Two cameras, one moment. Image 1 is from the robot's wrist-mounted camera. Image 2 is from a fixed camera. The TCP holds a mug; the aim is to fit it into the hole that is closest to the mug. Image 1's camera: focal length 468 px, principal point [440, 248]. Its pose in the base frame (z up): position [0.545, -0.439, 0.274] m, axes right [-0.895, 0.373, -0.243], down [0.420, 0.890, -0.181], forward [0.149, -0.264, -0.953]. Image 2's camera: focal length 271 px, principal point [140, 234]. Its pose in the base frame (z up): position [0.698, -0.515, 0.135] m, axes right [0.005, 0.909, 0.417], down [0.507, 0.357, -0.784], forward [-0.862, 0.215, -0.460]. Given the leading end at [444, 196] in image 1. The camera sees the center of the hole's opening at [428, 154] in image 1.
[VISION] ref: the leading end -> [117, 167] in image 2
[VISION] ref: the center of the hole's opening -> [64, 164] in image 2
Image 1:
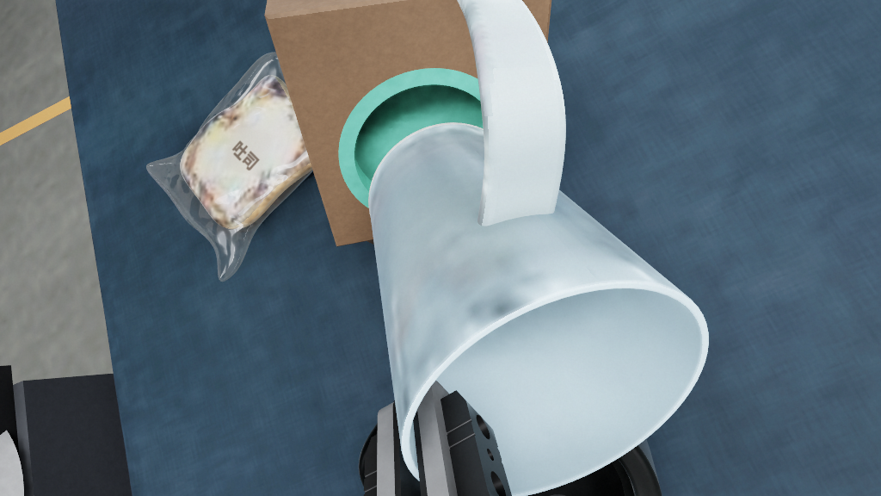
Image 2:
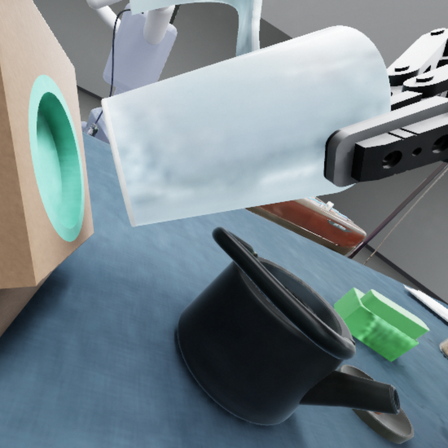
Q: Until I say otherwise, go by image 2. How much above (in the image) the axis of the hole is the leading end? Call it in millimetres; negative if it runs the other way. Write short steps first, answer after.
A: Leading end at [117, 167], hole at [64, 164]
Gap along the axis ≈ 26.5 mm
Pushed straight in, it lands at [66, 171]
Its miss has a component of 7.5 px down in the image
Scale that way ≈ 2.05 px/mm
Offset = 7.5 / 2.05 = 3.7 mm
Answer: -3.7

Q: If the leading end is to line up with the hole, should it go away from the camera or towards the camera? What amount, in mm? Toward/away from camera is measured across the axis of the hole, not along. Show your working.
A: Image 2: leading end at [117, 167], hole at [64, 164]
Image 1: leading end at [444, 196], hole at [428, 154]
Let g be the gap along the axis, d the offset away from image 2's camera, and s the offset downward in image 2
s ≈ 3.6 mm
In image 2 it looks 25.8 mm out along the axis: 0.96 g + 0.28 d = 25.8
In image 1 it looks 1.0 mm across the axis (right is positive): 0.99 d - 0.11 s = 1.0
Solving: g = 26.5 mm, d = 1.4 mm
Answer: towards, 1.4 mm

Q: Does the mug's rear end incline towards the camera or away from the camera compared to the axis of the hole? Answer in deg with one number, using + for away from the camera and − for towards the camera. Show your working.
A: Leading end at [117, 167]
50 mm back along its center line: [213, 144]
If it were straight, that would be at [217, 158]
The difference has a component of 1.9 px away from the camera
At about 0.5 px/mm, that's 1.9 / 0.5 = 3.8 mm
Its rear end leans asin(3.8 / 50) = 4° that way, so its leading end points towards the camera
Answer: 4

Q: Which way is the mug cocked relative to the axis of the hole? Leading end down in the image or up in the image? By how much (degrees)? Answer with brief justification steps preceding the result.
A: Leading end at [117, 167]
50 mm back along its center line: [213, 144]
If it were straight, that would be at [217, 158]
The difference has a component of 14.2 px up in the image
At about 2.08 px/mm, that's 14.2 / 2.08 = 6.8 mm
Its rear end leans asin(6.8 / 50) = 8° that way, so its leading end points down in the image
Answer: down, 8 degrees

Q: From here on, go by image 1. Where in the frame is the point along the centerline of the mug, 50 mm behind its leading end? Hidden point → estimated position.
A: [484, 269]

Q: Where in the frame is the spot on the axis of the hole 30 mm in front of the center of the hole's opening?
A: [441, 195]

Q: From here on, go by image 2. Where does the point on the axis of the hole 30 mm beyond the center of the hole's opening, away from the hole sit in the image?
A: [123, 158]

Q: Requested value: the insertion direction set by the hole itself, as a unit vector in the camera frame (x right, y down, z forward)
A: [-1.00, 0.08, 0.04]

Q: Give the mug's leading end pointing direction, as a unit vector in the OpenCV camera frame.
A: [-0.97, 0.23, 0.00]

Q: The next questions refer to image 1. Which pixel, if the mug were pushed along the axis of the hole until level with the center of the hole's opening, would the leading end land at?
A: [432, 160]

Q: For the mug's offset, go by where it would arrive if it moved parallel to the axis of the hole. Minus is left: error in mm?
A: 1.0 mm

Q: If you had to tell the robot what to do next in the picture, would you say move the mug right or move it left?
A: I'd say move it left.
